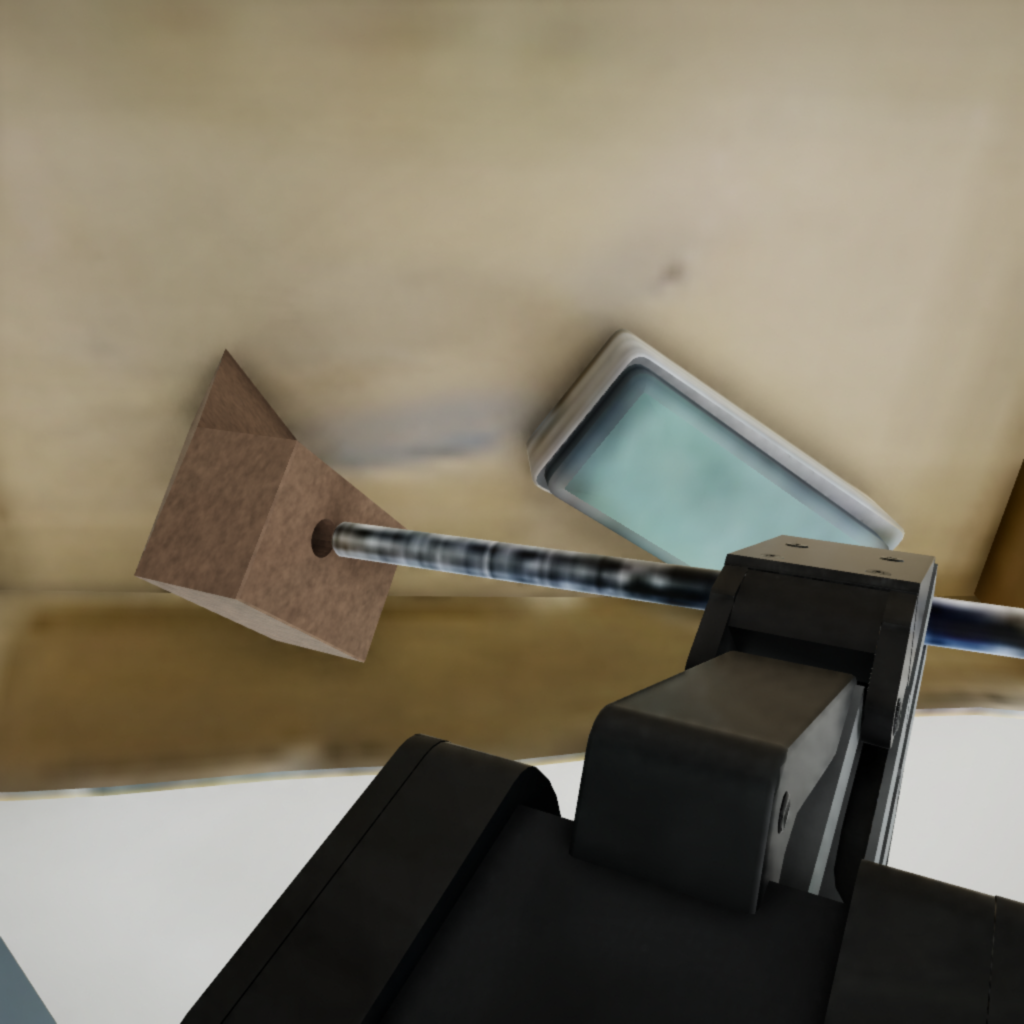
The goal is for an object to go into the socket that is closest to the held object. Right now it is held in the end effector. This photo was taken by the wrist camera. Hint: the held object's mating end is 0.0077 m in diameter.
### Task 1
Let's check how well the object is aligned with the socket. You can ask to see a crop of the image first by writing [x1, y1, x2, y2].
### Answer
[300, 450, 470, 620]
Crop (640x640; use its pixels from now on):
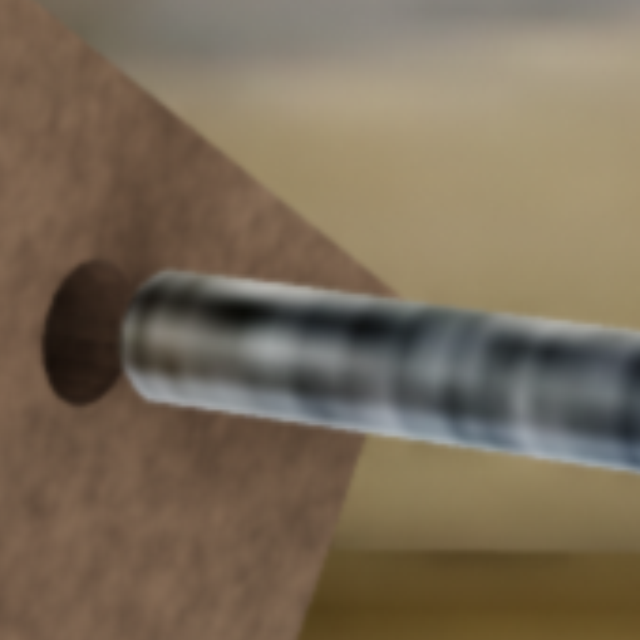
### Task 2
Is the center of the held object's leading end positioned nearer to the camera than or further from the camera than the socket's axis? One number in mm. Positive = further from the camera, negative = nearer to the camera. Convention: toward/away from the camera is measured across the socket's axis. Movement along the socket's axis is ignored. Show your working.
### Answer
Leading end at [148, 333], socket at [89, 332]
Gap along the axis ≈ 3.1 mm
Pushed straight in, it lands at [106, 325]
Its miss has a component of 15.1 px further from the camera
Scale that way ≈ 10.15 px/mm
Offset = 15.1 / 10.15 = 1.5 mm
=> 1.5
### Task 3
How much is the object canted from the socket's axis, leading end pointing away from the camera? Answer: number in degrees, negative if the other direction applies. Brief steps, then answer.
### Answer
If it were straight, the object would be seen about 55° from end-on
It's seen about 56° from end-on
Its tail end leans 56 - 55 = 1° further from the camera, so its leading end points nearer to the camera
=> -1
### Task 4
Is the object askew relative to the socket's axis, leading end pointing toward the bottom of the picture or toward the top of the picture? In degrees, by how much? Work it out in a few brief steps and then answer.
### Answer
Leading end at [148, 333]
20 mm back along its center line: [443, 374]
If it were straight, that would be at [436, 386]
The difference has a component of 13.6 px toward the top of the picture
At about 17.69 px/mm, that's 13.6 / 17.69 = 0.8 mm
Its tail end leans asin(0.8 / 20) = 2° that way, so its leading end points toward the bottom of the picture
=> 2 degrees down
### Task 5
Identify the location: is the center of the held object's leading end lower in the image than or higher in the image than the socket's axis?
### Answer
higher
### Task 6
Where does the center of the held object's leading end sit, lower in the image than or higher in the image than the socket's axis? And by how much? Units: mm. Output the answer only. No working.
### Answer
0.6 mm higher
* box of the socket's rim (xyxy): [42, 258, 134, 405]
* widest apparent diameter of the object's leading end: 131 px
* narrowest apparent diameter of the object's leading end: 74 px
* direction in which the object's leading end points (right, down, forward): [-0.91, -0.10, 0.40]
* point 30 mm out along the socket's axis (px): [526, 414]
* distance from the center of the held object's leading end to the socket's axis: 1.6 mm
